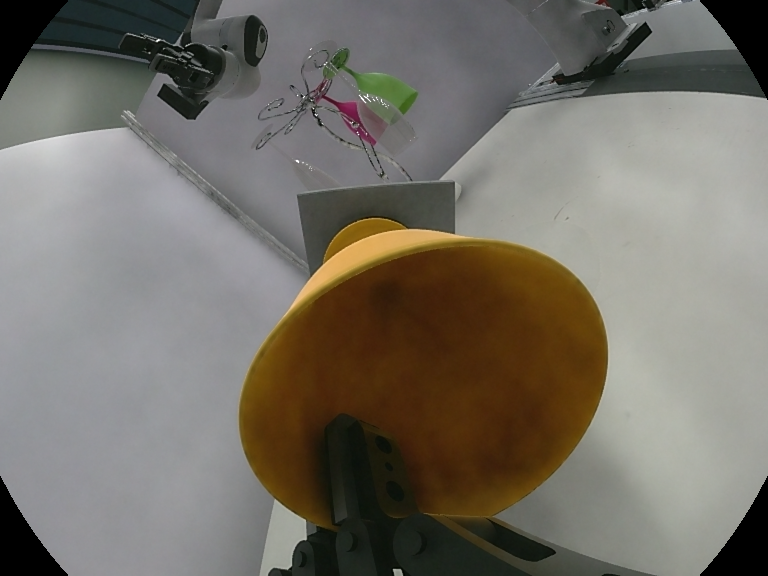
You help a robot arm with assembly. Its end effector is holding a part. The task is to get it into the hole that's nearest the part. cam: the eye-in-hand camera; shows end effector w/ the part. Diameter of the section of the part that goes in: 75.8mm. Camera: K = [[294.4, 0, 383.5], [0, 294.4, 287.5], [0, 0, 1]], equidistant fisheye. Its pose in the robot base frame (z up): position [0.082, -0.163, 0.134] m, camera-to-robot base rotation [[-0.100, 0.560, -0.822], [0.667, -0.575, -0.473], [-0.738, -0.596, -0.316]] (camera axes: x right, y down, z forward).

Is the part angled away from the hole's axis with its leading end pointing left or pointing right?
left
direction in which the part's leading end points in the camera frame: [-0.12, -0.27, 0.96]
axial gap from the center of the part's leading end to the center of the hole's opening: 34.0 mm
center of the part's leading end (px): (375, 270)
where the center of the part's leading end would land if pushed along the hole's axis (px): (375, 254)

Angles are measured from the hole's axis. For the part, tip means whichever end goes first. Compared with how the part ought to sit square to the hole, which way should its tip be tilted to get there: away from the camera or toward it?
Toward it

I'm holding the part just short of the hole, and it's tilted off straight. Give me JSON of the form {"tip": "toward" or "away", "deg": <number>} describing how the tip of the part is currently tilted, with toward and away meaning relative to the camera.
{"tip": "away", "deg": 11}

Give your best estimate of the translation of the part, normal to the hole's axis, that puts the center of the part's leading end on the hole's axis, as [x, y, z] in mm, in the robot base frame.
[0.6, -3.5, -4.4]

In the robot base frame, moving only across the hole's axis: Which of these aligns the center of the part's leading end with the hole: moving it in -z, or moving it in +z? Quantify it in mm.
4.4 mm -z
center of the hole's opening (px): (376, 261)

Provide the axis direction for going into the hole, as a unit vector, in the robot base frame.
[-0.98, -0.18, 0.00]
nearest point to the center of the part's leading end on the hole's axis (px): (376, 278)

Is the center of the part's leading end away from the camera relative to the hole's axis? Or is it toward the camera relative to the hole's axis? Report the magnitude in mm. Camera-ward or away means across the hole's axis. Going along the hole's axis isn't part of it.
5.6 mm toward
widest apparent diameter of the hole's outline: 91 px
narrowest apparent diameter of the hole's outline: 84 px
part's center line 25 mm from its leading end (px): (378, 279)
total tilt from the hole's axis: 12 degrees
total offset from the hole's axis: 5.7 mm
